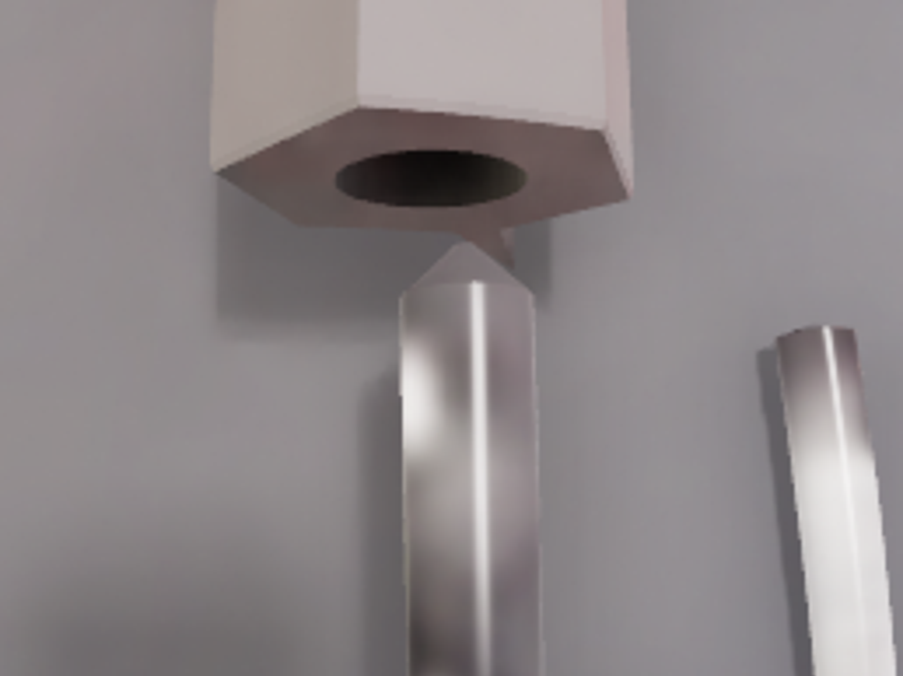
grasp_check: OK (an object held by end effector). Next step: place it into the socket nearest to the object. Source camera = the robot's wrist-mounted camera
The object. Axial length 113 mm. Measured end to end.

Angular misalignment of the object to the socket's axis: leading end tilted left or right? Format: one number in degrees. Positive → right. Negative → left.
-1
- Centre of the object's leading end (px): x=465, y=244
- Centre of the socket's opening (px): x=430, y=180
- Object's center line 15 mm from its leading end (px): x=471, y=485
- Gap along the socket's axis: 3.7 mm
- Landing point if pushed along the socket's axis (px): x=464, y=187
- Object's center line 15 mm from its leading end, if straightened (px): x=467, y=485
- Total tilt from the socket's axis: 1 degree
